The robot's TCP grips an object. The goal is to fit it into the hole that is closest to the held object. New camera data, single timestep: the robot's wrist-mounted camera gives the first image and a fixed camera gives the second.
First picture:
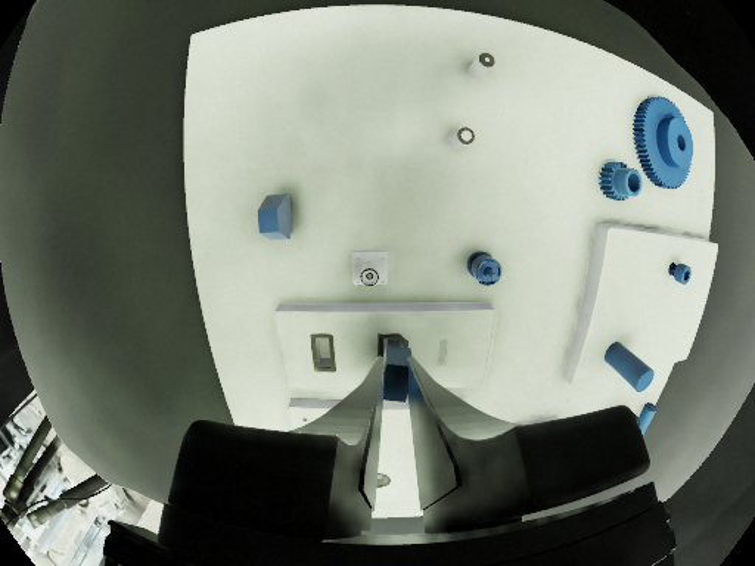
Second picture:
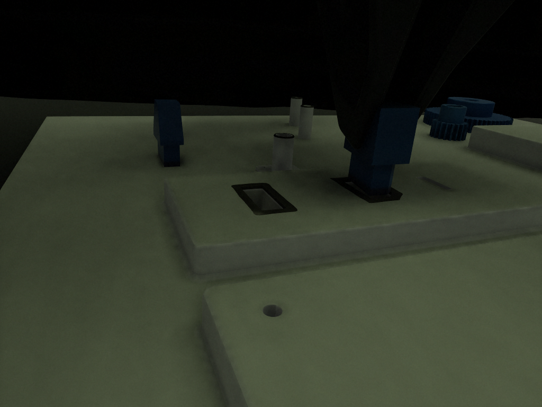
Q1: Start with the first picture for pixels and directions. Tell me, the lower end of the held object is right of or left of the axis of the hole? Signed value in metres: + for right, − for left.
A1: +0.0003
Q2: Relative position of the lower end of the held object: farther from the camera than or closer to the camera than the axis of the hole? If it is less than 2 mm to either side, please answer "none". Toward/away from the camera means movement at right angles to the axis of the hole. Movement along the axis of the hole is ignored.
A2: none
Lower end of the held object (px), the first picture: (393, 353)
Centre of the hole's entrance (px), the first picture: (392, 353)
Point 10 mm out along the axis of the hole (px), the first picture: (393, 363)
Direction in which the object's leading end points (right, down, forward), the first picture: [0.00, -0.32, 0.95]
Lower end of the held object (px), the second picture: (369, 186)
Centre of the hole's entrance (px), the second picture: (368, 187)
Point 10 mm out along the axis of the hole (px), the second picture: (373, 158)
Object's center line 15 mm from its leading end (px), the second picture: (376, 141)
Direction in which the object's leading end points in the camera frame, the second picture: [-0.05, 0.93, 0.37]
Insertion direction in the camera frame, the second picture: [-0.06, 0.93, 0.37]
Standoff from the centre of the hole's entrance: 0.0005 m
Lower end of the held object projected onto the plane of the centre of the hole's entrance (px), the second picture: (369, 187)
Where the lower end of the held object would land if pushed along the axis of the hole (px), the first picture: (393, 352)
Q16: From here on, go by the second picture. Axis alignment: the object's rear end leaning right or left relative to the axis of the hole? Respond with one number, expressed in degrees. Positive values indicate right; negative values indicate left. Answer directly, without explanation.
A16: 0
